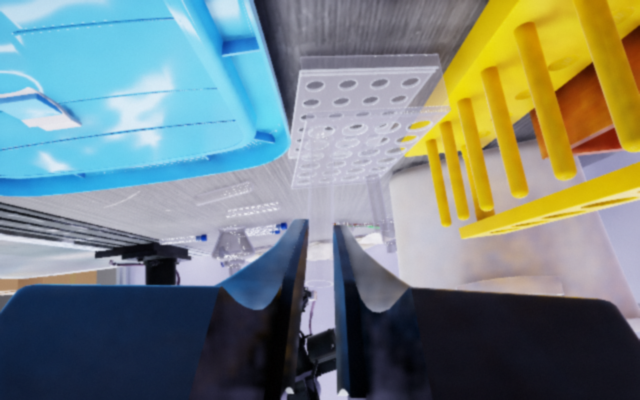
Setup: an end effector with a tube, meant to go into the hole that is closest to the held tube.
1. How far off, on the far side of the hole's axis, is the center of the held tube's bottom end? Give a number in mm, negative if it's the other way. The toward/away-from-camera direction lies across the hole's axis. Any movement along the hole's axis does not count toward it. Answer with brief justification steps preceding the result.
Leading end at [322, 132], hole at [321, 132]
Gap along the axis ≈ 3.0 mm
Pushed straight in, it lands at [321, 127]
Its miss has a component of 4.7 px to the near side
Scale that way ≈ 0.79 px/mm
Offset = 4.7 / 0.79 = 5.9 mm
Answer: -5.9

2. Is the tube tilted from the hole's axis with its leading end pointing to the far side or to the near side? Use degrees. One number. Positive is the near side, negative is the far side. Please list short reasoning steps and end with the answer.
If it were straight, the tube would be seen about 67° from end-on
It's seen about 51° from end-on
Its back end leans 67 - 51 = 16° to the near side, so its leading end points to the far side
Answer: -16

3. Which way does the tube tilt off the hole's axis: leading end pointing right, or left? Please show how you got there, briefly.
Leading end at [322, 132]
50 mm back along its center line: [320, 221]
If it were straight, that would be at [335, 228]
The difference has a component of 13.3 px left
At about 2.14 px/mm, that's 13.3 / 2.14 = 6.2 mm
Its back end leans asin(6.2 / 50) = 7° that way, so its leading end points right
Answer: right
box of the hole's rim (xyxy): [308, 126, 334, 137]
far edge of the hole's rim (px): [322, 137]
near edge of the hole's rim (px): [320, 126]
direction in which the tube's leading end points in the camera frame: [0.02, -0.88, 0.47]
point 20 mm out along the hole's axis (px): [326, 167]
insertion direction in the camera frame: [-0.12, -0.97, 0.22]
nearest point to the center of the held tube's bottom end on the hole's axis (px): [322, 137]
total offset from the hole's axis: 6.0 mm
